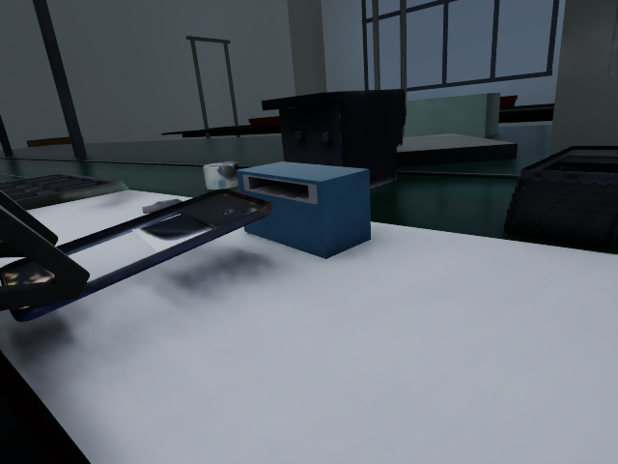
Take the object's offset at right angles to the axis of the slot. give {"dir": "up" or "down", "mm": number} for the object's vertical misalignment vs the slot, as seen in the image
{"dir": "down", "mm": 2.9}
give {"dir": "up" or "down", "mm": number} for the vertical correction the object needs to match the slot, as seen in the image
{"dir": "up", "mm": 2.9}
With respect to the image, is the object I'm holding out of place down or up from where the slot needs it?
down
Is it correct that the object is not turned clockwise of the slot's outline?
No
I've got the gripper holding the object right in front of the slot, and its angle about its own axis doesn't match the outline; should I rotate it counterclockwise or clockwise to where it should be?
Rotate it 3° counterclockwise.
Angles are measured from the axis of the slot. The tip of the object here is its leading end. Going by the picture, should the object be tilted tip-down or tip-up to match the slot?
tip-down
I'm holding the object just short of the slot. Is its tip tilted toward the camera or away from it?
Toward the camera.
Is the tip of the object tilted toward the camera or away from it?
toward
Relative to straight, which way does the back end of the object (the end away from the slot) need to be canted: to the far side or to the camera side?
Camera side
